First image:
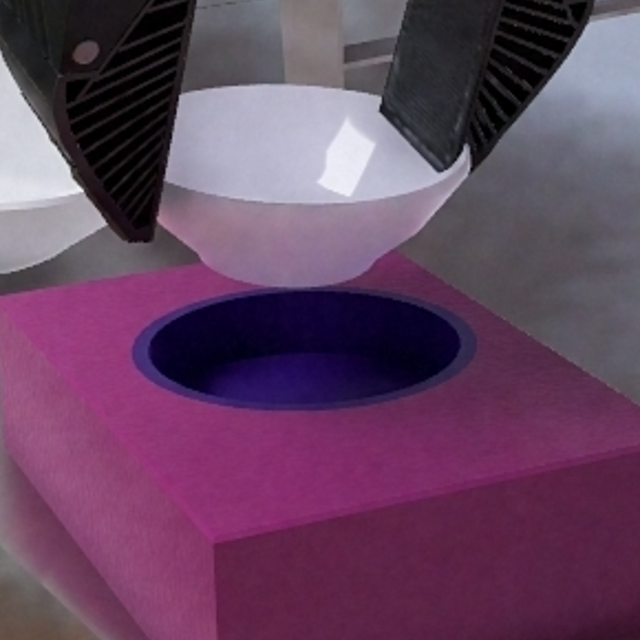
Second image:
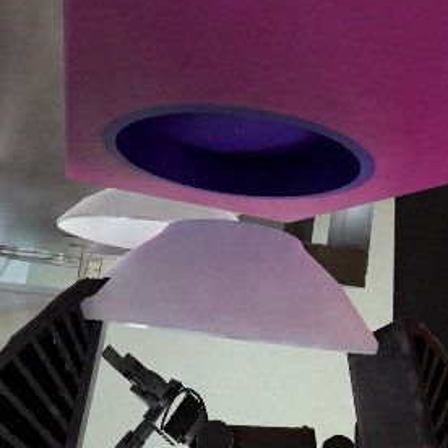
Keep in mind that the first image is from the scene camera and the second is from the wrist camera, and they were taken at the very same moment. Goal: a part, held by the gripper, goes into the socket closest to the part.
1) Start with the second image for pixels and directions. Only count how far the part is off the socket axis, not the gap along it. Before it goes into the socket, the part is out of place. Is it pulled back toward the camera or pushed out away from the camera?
Pushed out

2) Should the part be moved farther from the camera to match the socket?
No

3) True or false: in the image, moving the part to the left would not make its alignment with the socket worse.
True

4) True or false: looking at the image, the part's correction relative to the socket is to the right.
False

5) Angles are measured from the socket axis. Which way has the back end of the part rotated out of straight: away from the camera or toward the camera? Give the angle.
Toward the camera, 5.7°

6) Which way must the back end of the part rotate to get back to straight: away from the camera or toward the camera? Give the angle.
Away from the camera, 5.7°
